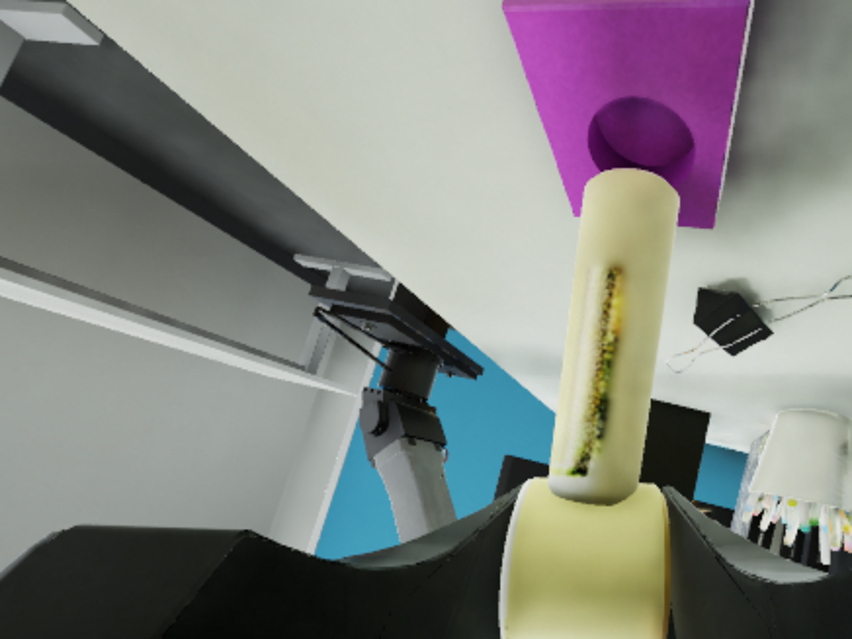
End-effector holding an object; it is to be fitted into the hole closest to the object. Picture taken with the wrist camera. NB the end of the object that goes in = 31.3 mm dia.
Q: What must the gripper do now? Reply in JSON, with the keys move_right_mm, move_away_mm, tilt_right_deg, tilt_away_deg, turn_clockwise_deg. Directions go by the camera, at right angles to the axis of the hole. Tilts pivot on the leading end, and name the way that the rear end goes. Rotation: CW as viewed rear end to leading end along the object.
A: {"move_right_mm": 0.0, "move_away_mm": -2.7, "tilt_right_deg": -9, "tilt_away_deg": -12, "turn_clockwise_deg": 0}
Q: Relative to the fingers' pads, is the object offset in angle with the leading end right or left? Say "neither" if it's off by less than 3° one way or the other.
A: Right
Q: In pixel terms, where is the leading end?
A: [630, 191]
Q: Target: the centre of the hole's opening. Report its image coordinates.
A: [640, 151]
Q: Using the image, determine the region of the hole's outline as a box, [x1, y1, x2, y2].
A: [587, 96, 694, 194]
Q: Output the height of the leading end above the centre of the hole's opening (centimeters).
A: 1.19 cm
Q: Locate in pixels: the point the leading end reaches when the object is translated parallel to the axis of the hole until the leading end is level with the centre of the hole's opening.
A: [638, 158]
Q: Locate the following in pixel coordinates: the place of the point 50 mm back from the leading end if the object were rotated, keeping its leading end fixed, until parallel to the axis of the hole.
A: [594, 335]
